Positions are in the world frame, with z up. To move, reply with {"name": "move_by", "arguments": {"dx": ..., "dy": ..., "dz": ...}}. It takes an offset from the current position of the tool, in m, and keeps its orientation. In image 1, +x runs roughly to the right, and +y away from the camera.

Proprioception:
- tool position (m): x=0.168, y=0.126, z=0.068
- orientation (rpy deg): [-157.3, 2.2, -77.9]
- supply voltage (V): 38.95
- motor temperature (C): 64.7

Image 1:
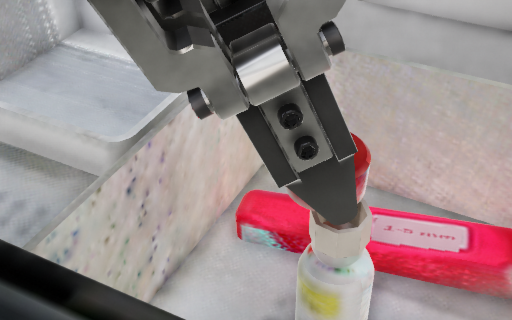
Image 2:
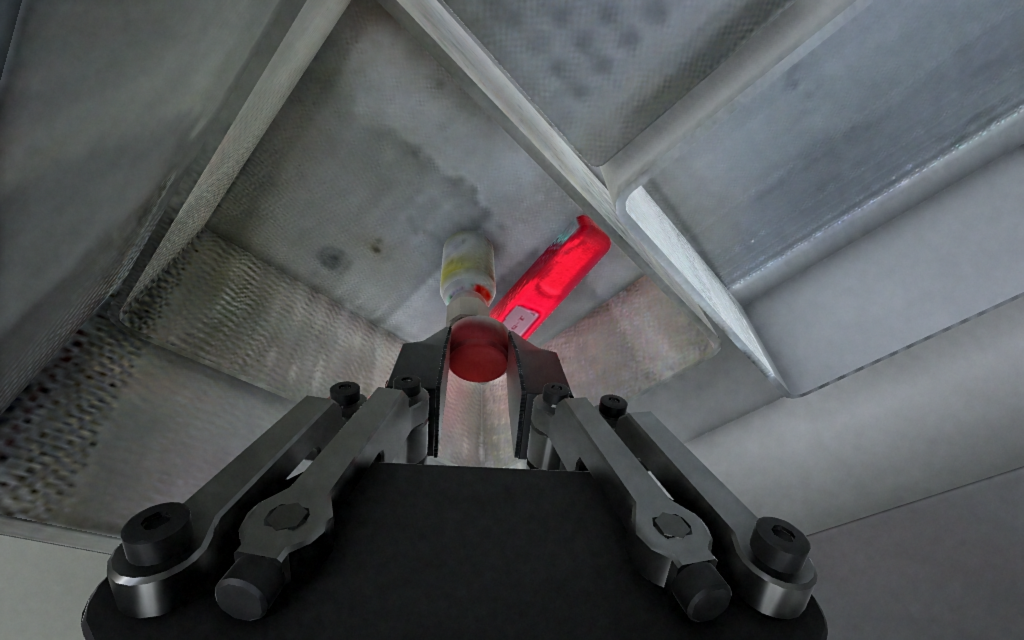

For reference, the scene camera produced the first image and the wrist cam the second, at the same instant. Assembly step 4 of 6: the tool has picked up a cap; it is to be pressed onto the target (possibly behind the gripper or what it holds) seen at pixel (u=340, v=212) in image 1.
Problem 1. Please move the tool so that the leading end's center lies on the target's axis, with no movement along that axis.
{"name": "move_by", "arguments": {"dx": 0.005, "dy": -0.004, "dz": 0.000}}
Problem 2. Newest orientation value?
[-157.3, 2.2, -77.9]
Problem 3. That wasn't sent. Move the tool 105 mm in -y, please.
{"name": "move_by", "arguments": {"dx": 0.000, "dy": -0.105, "dz": 0.000}}
